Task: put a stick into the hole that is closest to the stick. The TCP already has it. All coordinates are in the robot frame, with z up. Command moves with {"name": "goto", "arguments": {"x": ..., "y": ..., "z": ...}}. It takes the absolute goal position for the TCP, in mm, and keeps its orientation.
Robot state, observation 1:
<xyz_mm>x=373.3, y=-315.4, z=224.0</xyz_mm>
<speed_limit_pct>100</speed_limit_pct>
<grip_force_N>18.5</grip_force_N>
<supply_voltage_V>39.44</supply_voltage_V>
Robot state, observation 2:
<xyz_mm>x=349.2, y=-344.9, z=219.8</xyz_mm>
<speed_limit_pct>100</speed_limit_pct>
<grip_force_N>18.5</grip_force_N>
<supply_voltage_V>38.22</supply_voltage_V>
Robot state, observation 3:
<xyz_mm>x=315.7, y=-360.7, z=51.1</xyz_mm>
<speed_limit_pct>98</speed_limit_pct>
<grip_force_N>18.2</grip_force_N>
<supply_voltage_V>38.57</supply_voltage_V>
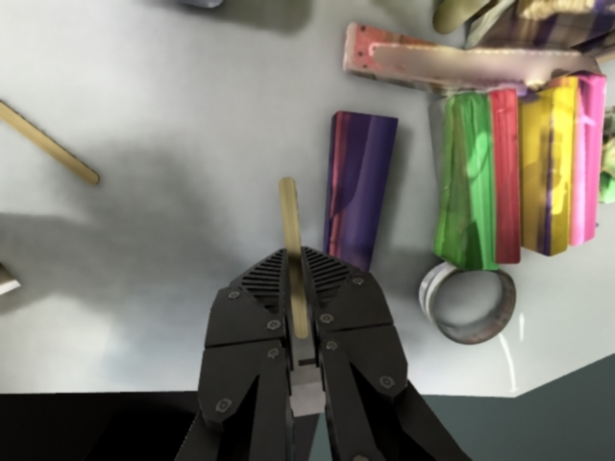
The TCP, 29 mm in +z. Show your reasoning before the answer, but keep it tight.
Now at x=315.7, y=-360.7, z=51.1
Move by x=0.0, y=0.0, z=29.0
x: 315.7 + 0.0 = 315.7
y: -360.7 + 0.0 = -360.7
z: 51.1 + 29.0 = 80.1
Final answer: {"name": "goto", "arguments": {"x": 315.7, "y": -360.7, "z": 80.1}}
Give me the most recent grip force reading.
18.2 N
